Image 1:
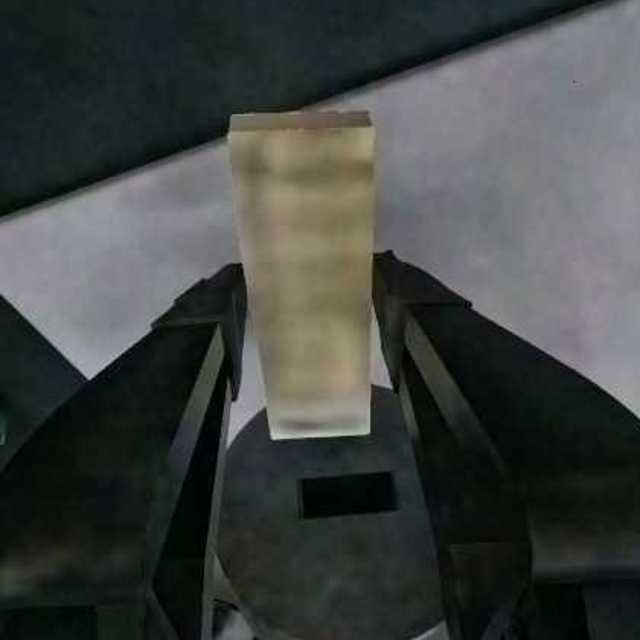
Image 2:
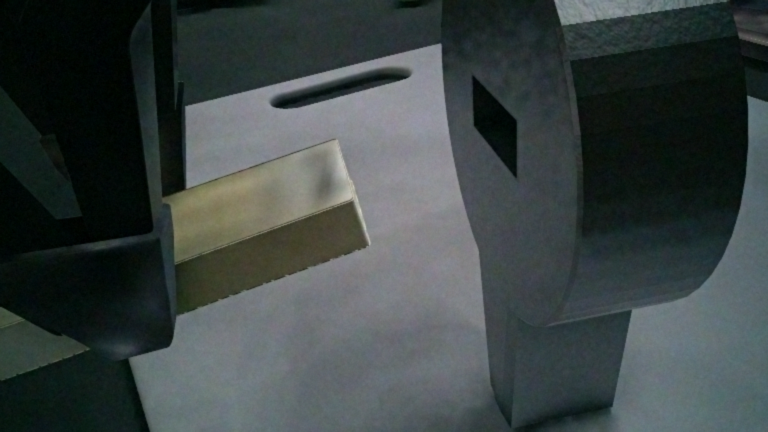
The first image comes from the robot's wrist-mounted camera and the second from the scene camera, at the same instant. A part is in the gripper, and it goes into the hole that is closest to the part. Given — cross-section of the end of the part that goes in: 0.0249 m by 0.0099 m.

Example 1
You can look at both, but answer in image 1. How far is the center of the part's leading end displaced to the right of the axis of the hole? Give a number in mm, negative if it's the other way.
-7
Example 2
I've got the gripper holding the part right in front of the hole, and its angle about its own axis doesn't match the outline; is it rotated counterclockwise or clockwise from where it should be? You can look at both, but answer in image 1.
It's rotated 1.8° clockwise from where it should be.
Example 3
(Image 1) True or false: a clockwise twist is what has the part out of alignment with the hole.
True
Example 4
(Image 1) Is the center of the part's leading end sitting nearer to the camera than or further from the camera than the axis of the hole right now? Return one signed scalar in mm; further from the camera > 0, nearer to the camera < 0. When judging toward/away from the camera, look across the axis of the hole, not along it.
5
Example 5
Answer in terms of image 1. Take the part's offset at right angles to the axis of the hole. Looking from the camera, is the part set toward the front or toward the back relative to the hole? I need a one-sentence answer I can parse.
It is set toward the back.
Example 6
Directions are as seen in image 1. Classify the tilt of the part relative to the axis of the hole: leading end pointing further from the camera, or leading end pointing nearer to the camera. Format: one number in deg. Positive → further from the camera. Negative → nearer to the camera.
-11.3
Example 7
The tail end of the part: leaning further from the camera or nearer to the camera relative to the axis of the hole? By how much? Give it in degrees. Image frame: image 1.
11.3° further
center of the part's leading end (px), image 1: [319, 423]
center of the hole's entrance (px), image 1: [347, 494]
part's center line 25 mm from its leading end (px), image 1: [315, 345]
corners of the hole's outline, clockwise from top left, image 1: [300, 479], [390, 471], [398, 509], [302, 518]
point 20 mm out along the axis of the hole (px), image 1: [347, 457]
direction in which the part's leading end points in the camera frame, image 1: [0.07, 0.86, 0.51]
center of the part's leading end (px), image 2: [353, 188]
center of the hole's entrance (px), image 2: [493, 123]
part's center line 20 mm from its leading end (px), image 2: [248, 225]
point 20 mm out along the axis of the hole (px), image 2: [388, 140]
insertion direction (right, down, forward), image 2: [0.98, -0.17, 0.12]
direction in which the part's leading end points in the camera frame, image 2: [0.94, -0.33, 0.00]
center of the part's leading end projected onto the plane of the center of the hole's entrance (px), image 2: [504, 163]
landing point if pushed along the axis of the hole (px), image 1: [323, 477]
